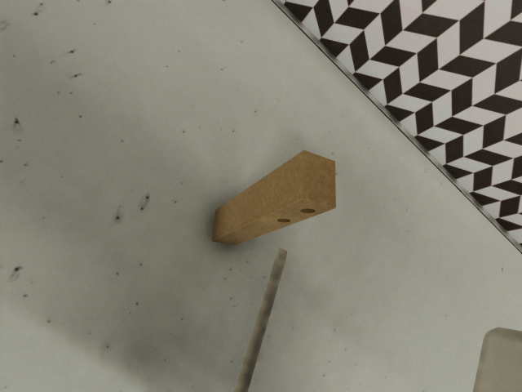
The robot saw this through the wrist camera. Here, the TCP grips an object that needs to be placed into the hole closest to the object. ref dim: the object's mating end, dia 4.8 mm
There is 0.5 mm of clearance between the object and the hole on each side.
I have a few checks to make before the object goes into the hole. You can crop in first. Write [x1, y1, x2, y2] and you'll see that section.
[200, 190, 350, 340]
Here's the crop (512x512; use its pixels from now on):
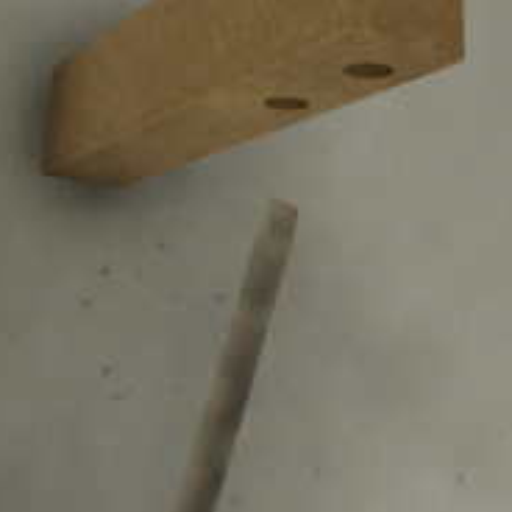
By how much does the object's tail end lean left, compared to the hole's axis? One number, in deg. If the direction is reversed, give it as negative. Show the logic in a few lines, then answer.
Leading end at (285, 202)
30 mm back along its center line: (213, 440)
If it were straight, that would be at (274, 455)
The difference has a component of 60.2 px left
At about 8.58 px/mm, that's 60.2 / 8.58 = 7.0 mm
Its tail end leans asin(7.0 / 30) = 13° that way, so its leading end points right
Answer: 13
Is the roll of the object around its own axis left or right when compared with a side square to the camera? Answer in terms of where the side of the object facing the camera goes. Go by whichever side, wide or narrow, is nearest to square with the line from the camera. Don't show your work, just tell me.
right
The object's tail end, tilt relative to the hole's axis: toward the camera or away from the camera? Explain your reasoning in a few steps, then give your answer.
If it were straight, the object would be seen about 78° from end-on
It's seen about 70° from end-on
Its tail end leans 78 - 70 = 8° toward the camera, so its leading end points away from the camera
Answer: toward
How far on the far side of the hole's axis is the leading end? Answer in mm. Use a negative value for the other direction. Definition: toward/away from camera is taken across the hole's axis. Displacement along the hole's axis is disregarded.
0.0
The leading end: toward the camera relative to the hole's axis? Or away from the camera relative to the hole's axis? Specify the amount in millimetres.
0.0 mm
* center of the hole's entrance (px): (286, 103)
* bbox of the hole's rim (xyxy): [264, 97, 308, 110]
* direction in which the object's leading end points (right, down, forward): [0.31, -0.83, 0.46]
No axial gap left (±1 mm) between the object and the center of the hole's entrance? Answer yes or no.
no
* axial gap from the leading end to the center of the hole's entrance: 13.0 mm
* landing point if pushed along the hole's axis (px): (289, 104)
